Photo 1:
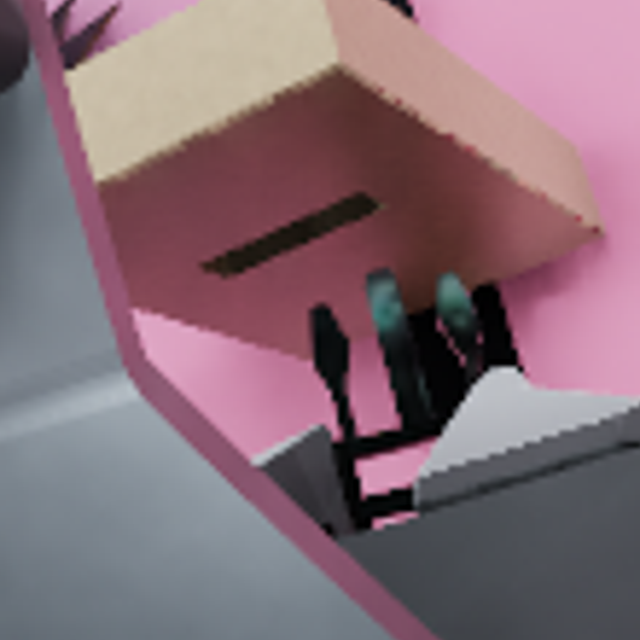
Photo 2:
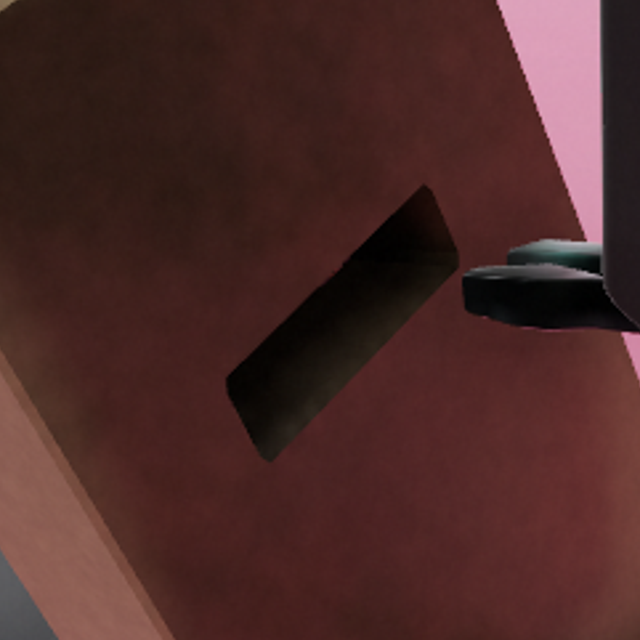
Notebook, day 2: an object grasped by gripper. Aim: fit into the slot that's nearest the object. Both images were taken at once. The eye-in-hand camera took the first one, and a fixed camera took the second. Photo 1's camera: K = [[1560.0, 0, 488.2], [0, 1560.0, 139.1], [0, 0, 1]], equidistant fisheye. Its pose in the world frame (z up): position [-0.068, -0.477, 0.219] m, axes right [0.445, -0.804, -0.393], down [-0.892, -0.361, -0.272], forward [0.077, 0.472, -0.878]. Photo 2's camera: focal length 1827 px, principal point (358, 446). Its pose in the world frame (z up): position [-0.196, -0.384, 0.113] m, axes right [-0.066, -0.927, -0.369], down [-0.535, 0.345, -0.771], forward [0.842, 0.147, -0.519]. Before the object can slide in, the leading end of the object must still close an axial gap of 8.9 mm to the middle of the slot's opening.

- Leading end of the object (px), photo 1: (378, 273)
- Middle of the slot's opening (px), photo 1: (291, 236)
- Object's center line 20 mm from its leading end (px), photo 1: (417, 422)
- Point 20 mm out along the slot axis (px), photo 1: (328, 380)
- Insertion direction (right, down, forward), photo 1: [-0.28, -0.88, 0.39]
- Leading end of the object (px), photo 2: (520, 265)
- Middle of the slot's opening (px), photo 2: (349, 319)
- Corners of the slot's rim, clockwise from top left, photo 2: (221, 382), (427, 179), (462, 263), (266, 467)
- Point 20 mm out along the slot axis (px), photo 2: (561, 340)
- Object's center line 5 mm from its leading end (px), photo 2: (573, 269)
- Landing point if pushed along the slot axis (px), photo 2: (431, 259)
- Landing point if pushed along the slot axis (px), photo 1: (360, 210)

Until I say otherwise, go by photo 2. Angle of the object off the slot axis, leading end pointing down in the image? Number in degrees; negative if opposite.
-1

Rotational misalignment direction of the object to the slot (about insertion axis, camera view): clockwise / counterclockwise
clockwise

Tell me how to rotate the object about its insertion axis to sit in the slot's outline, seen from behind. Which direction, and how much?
Counterclockwise, 24 degrees

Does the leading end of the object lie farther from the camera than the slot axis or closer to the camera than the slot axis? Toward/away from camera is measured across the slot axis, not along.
Farther

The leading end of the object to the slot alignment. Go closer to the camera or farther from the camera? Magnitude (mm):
Closer, 8.6 mm

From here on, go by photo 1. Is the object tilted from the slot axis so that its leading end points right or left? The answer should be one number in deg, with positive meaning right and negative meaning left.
1

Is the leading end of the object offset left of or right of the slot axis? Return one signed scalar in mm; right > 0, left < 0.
9.5

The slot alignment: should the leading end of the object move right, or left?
Left

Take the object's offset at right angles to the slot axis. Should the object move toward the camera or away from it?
away
